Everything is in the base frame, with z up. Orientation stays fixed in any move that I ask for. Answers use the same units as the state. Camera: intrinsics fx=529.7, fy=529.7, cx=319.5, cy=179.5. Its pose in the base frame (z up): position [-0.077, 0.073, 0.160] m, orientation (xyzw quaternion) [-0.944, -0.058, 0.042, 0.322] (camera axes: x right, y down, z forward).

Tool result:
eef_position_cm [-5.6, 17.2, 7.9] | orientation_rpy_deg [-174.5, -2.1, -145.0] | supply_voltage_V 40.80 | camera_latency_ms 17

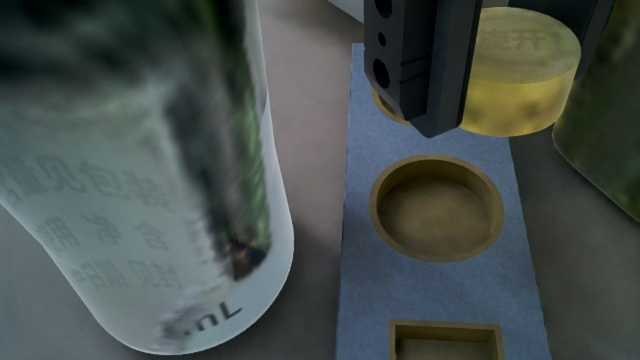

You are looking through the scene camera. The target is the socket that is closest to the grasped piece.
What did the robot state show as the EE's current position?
[-5.6, 17.2, 7.9]
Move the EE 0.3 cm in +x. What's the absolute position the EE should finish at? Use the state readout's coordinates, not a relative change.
[-5.3, 17.2, 7.9]
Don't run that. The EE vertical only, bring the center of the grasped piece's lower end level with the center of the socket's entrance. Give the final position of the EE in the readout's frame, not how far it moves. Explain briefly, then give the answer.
Now at [-5.6, 17.2, 7.9]
Move by [0.0, 0.0, -3.5]
x: -5.6 + 0.0 = -5.6
y: 17.2 + 0.0 = 17.2
z: 7.9 - 3.5 = 4.4
=> [-5.6, 17.2, 4.4]
